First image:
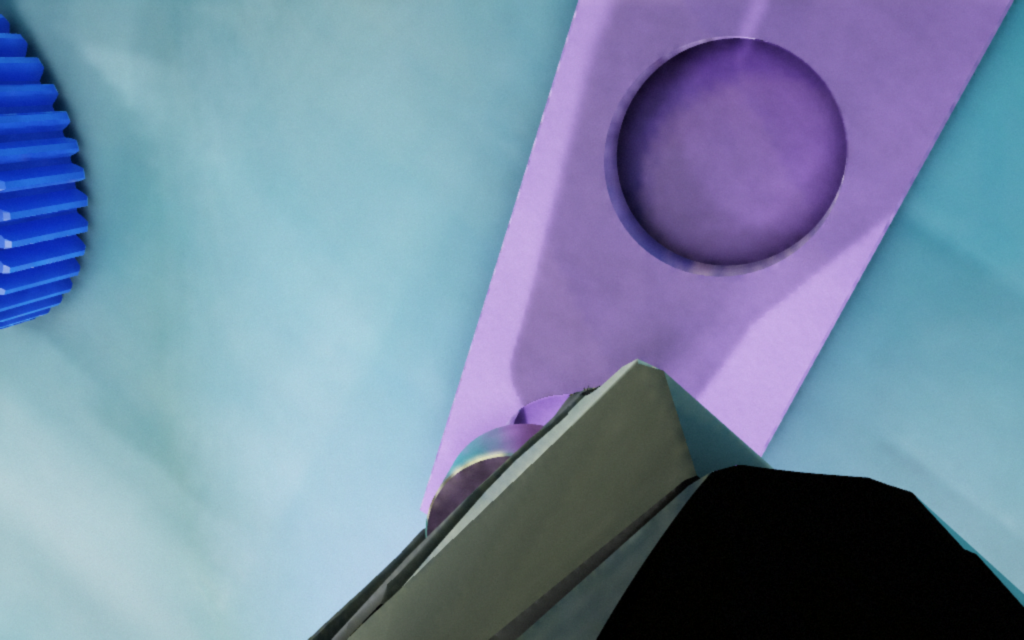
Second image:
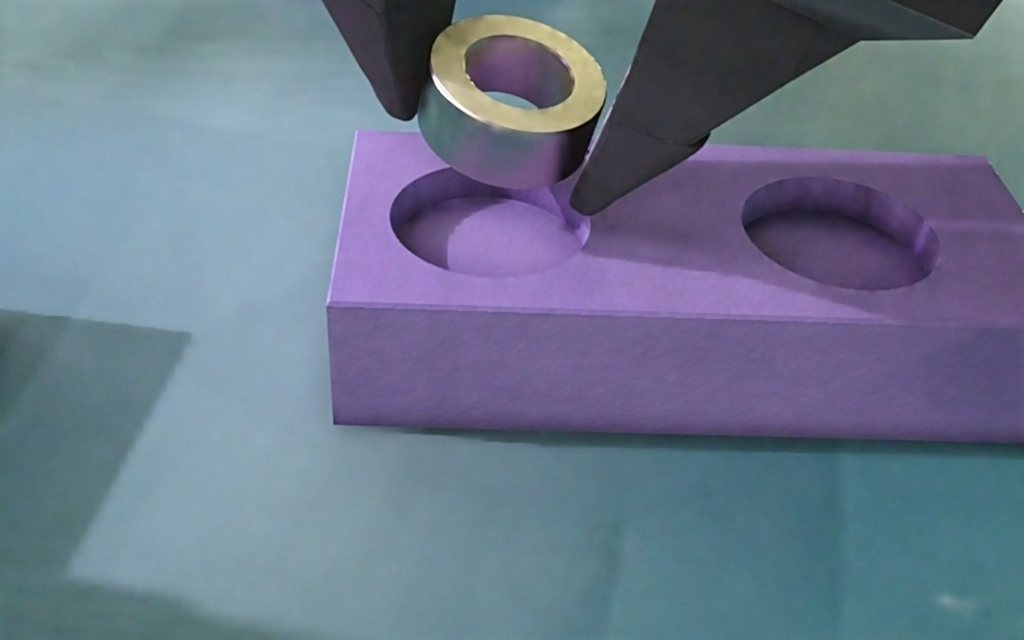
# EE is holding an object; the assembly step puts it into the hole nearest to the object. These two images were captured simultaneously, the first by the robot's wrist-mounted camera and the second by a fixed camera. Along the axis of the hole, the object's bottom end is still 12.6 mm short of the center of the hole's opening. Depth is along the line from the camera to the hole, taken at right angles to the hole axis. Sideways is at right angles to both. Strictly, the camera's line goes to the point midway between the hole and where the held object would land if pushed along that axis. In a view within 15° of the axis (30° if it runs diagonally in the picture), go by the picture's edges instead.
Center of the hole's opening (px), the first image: [580, 482]
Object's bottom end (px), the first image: [530, 505]
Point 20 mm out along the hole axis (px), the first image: [533, 555]
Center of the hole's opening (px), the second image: [490, 216]
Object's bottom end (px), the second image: [503, 128]
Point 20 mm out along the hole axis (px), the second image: [497, 95]
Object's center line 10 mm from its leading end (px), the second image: [518, 73]
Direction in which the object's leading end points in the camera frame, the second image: [-0.22, 0.62, 0.76]
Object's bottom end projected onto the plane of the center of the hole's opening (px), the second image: [498, 201]
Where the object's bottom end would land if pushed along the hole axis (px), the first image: [560, 463]
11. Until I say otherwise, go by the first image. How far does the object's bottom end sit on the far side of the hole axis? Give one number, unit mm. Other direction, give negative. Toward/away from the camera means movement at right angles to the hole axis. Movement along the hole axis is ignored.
-1
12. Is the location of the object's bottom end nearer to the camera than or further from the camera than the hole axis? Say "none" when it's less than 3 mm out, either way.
none
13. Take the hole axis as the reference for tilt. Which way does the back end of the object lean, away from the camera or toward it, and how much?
Toward the camera, 11 degrees.
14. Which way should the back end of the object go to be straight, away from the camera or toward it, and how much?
Away from the camera, 11 degrees.
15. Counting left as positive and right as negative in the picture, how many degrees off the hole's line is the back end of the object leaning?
-10°
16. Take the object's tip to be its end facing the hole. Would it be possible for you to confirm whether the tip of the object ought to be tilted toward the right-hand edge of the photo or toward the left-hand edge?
It ought to be tilted toward the right-hand edge.
